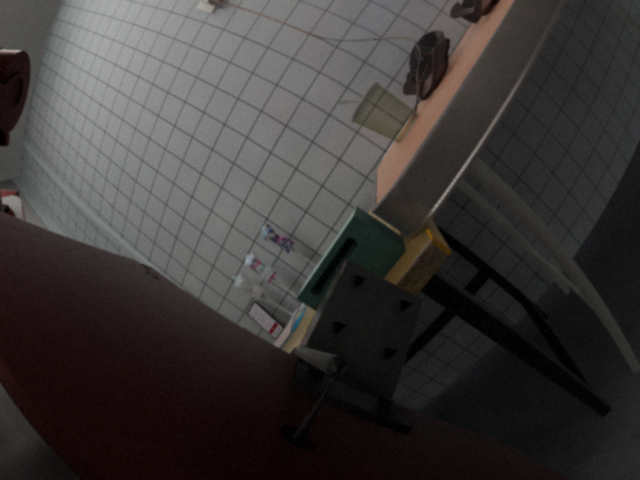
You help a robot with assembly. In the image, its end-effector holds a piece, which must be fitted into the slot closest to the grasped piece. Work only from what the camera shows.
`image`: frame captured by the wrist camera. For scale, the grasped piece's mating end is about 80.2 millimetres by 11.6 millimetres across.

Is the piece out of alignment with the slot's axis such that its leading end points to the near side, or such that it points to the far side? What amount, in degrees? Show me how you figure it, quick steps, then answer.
If it were straight, the piece would be seen about 31° from end-on
It's seen about 20° from end-on
Its back end leans 31 - 20 = 11° to the near side, so its leading end points to the far side
Answer: far side, 11 deg
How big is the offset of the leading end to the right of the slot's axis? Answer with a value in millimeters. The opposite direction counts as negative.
7.8
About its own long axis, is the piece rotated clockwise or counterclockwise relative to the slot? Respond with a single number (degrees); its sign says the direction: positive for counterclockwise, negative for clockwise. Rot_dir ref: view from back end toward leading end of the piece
6
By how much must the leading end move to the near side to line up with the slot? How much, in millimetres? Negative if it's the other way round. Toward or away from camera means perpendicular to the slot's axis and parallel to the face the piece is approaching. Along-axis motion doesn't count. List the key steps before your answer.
Leading end at (332, 293), slot at (333, 268)
Gap along the axis ≈ 34.8 mm
Pushed straight in, it lands at (337, 278)
Its miss has a component of 7.7 px to the far side
Scale that way ≈ 0.81 px/mm
Offset = 7.7 / 0.81 = 9.5 mm
Answer: 9.5
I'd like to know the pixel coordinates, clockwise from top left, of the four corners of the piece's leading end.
(342, 263), (352, 268), (322, 321), (312, 316)
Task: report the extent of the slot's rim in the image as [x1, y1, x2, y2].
[309, 236, 358, 297]
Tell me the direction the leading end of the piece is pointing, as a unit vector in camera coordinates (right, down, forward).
[0.15, -0.14, 0.98]
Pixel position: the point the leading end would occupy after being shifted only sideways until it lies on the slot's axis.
(327, 283)
